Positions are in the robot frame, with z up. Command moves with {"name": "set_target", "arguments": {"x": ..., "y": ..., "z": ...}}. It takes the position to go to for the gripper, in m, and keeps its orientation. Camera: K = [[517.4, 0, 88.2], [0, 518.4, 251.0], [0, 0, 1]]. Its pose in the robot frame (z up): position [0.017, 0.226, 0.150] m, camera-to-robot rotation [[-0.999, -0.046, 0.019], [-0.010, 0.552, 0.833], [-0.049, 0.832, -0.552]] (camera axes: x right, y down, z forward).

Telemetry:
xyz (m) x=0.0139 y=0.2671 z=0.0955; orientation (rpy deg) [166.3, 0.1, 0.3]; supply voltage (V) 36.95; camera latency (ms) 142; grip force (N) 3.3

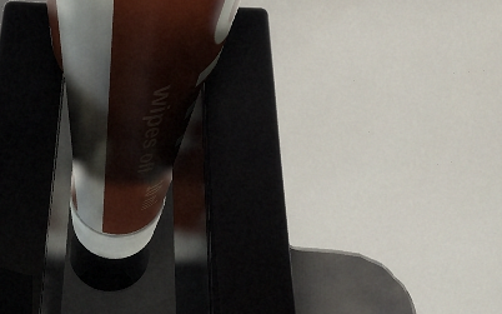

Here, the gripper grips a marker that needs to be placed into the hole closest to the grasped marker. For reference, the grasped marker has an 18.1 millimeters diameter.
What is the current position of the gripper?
x=0.0139 y=0.2671 z=0.0955
